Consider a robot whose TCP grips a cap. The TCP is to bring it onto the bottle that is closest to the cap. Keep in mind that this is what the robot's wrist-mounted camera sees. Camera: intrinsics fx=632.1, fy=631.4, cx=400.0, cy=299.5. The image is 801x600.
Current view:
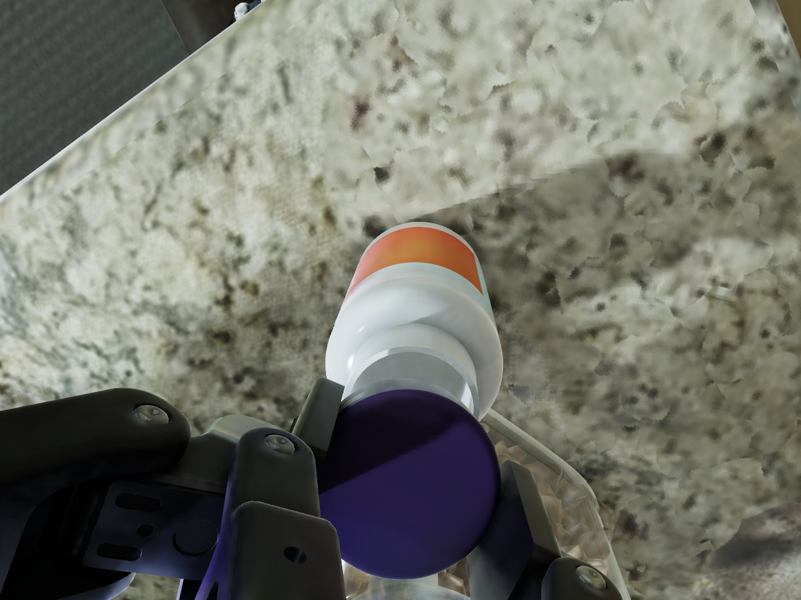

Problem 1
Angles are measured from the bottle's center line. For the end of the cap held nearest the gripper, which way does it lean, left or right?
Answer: right
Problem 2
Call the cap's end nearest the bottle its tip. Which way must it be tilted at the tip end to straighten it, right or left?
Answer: right
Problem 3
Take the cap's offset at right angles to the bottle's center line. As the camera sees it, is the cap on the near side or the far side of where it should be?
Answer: the far side
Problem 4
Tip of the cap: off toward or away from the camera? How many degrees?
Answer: Away, 16°
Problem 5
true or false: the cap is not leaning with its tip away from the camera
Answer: false
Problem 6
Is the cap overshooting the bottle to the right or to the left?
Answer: left
